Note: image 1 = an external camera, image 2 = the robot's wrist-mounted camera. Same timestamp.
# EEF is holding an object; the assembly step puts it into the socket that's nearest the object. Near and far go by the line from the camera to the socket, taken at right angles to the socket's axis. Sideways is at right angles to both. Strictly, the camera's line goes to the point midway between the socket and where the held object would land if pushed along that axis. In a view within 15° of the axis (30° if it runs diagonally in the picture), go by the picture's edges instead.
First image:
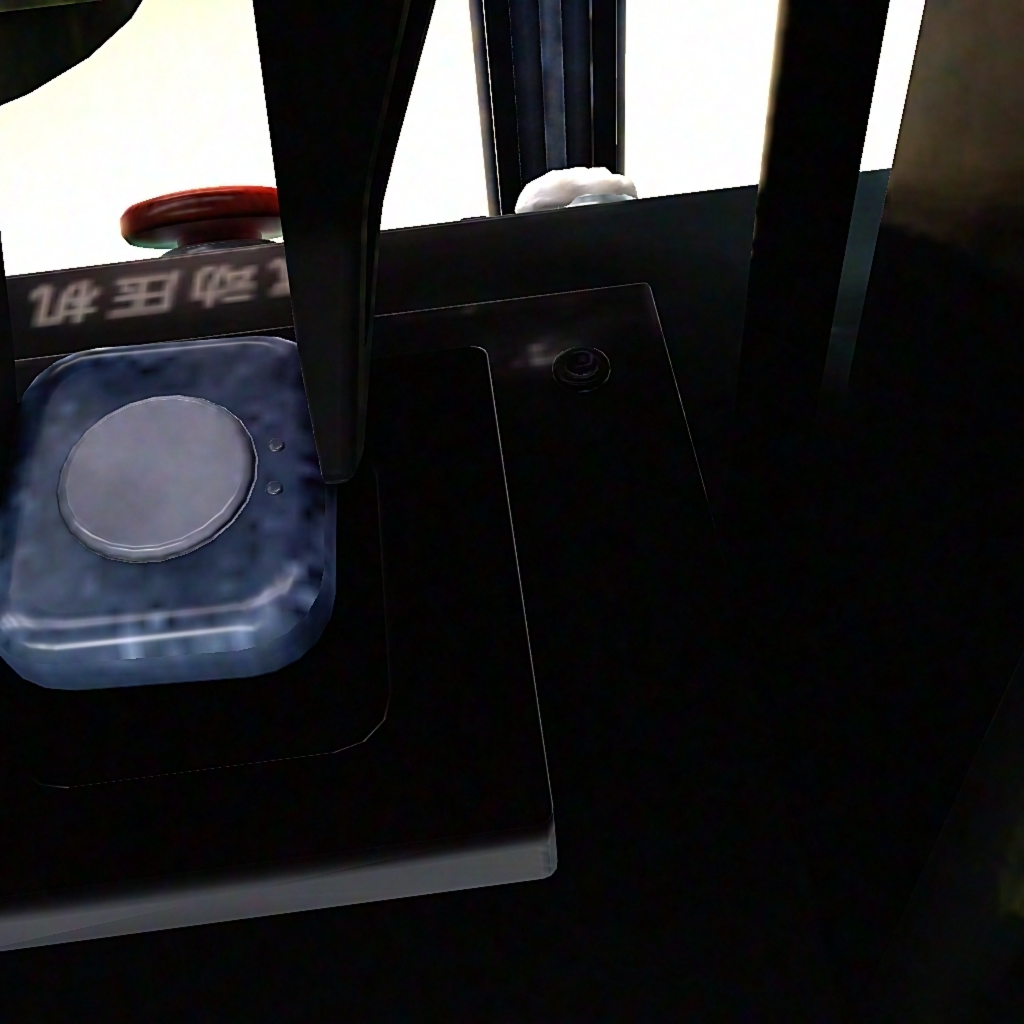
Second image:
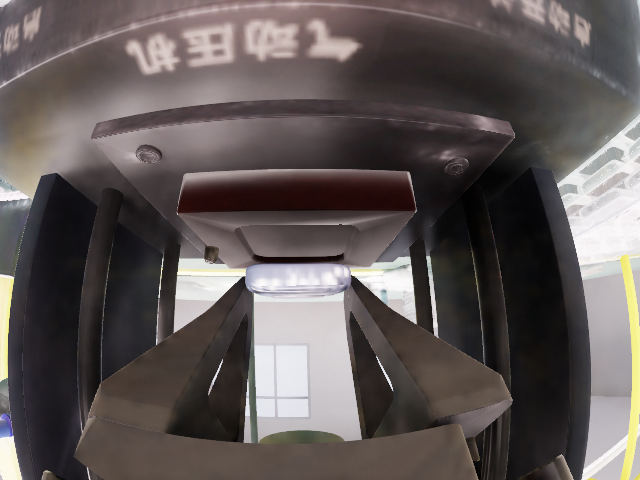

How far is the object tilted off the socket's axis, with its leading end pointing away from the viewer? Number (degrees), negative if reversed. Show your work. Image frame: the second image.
If it were straight, the object would be seen about 77° from end-on
It's seen about 83° from end-on
Its tail end leans 83 - 77 = 6° away from the viewer, so its leading end points toward the viewer
Answer: -6
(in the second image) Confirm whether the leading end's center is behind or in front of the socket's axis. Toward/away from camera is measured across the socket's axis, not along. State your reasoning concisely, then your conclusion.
The second image: leading end at (297, 270), socket at (297, 247)
The first image: leading end at (180, 522), socket at (203, 587)
Let g be the gap along the axis, d the offset away from the second image's camera, and s the offset to the right in the second image
s ≈ -0.4 mm
In the second image it looks 9.3 mm out along the axis: 0.95 g + 0.31 d = 9.3
In the first image it looks 8.4 mm out along the axis: 0.63 g - 0.73 d - 0.29 s = 8.4
Solving: g = 10.5 mm, d = -2.3 mm
Answer: in front
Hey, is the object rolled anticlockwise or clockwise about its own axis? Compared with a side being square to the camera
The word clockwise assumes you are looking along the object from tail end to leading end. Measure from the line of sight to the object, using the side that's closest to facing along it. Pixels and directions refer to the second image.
clockwise
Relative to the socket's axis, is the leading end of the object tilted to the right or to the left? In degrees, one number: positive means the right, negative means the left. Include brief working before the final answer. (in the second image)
Leading end at (297, 270)
10 mm back along its center line: (297, 294)
If it were straight, that would be at (297, 294)
The difference has a component of 0.2 px to the right
At about 2.47 px/mm, that's 0.2 / 2.47 = 0.1 mm
Its tail end leans asin(0.1 / 10) = 1° that way, so its leading end points to the left
Answer: -1
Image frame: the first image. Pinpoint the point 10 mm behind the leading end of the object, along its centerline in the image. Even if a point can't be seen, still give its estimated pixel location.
(158, 477)
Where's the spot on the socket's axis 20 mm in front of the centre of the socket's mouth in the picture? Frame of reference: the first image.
(160, 487)
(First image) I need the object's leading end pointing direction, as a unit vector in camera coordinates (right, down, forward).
[0.05, 0.53, 0.85]
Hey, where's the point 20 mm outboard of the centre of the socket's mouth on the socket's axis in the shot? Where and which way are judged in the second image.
(298, 294)
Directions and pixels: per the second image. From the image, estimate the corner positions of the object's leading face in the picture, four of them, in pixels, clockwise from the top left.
(242, 262), (354, 261), (334, 275), (256, 275)
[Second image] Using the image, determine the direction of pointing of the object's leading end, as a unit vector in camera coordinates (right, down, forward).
[-0.02, -0.97, 0.22]
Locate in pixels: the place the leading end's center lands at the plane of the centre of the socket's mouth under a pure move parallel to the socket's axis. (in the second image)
(297, 246)
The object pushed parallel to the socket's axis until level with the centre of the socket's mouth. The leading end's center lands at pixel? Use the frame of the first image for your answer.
(202, 573)
